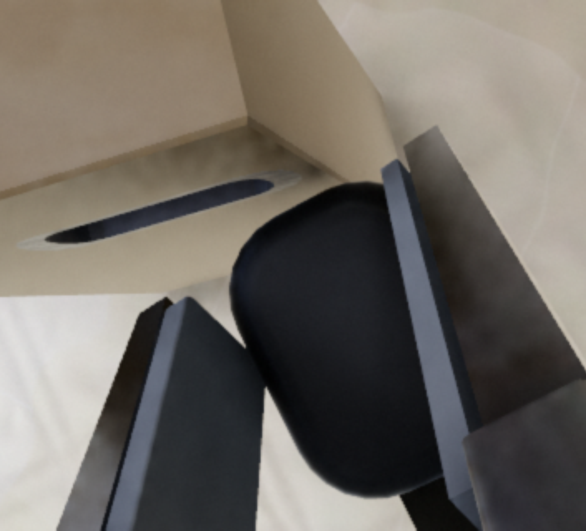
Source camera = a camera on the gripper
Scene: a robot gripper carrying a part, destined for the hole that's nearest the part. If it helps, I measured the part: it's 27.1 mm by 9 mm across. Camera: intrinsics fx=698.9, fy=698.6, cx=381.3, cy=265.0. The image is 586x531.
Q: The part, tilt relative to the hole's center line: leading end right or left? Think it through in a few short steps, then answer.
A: Leading end at (301, 203)
30 mm back along its center line: (414, 429)
If it were straight, that would be at (361, 451)
The difference has a component of 56.6 px right
At about 8.46 px/mm, that's 56.6 / 8.46 = 6.7 mm
Its tail end leans asin(6.7 / 30) = 13° that way, so its leading end points left
Answer: left
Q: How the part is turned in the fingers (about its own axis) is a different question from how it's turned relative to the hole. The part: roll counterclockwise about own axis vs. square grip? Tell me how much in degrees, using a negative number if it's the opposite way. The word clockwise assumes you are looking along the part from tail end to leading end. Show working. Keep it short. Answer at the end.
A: Across its leading end, its midline runs from (239, 236) to (366, 170)
Square in the fingers, that would run from (242, 236) to (364, 169)
So it's rolled about 6° clockwise
Answer: -6
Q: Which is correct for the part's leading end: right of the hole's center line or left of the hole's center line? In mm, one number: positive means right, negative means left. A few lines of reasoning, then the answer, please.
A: Leading end at (301, 203), hole at (160, 213)
Gap along the axis ≈ 2.8 mm
Pushed straight in, it lands at (296, 181)
Its miss has a component of 139.7 px right
Scale that way ≈ 8.57 px/mm
Offset = 139.7 / 8.57 = 16.3 mm
Answer: 16.3
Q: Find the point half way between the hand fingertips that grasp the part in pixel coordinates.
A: (320, 277)
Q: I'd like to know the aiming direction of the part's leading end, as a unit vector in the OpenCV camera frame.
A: [-0.45, -0.89, 0.02]
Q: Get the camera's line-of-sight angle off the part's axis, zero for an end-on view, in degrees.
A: 81°
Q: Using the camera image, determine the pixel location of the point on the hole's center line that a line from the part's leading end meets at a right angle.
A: (165, 235)
